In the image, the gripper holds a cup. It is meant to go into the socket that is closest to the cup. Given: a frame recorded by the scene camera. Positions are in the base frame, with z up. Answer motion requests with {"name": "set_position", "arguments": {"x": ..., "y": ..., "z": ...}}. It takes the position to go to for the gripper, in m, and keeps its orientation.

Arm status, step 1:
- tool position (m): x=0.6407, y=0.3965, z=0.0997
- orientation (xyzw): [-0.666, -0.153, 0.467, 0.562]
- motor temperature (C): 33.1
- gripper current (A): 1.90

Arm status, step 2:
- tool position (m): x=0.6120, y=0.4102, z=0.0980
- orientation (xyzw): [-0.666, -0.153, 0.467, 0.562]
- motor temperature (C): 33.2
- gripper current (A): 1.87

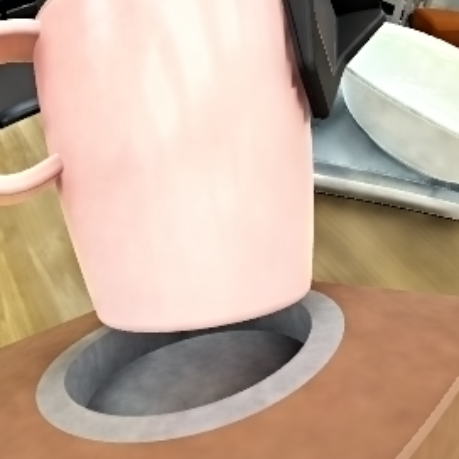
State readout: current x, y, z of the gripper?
x=0.6120, y=0.4102, z=0.0980
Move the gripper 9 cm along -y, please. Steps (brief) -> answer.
Now at x=0.6120, y=0.4102, z=0.0980
Move by x=0.0000, y=-0.0900, z=0.0000
x: 0.6120 + 0.0000 = 0.6120
y: 0.4102 - 0.0900 = 0.3202
z: 0.0980 + 0.0000 = 0.0980
So: {"name": "set_position", "arguments": {"x": 0.6120, "y": 0.3202, "z": 0.0980}}
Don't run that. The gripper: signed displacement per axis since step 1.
x=-0.0287, y=0.0137, z=-0.0017
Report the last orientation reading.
[-0.666, -0.153, 0.467, 0.562]
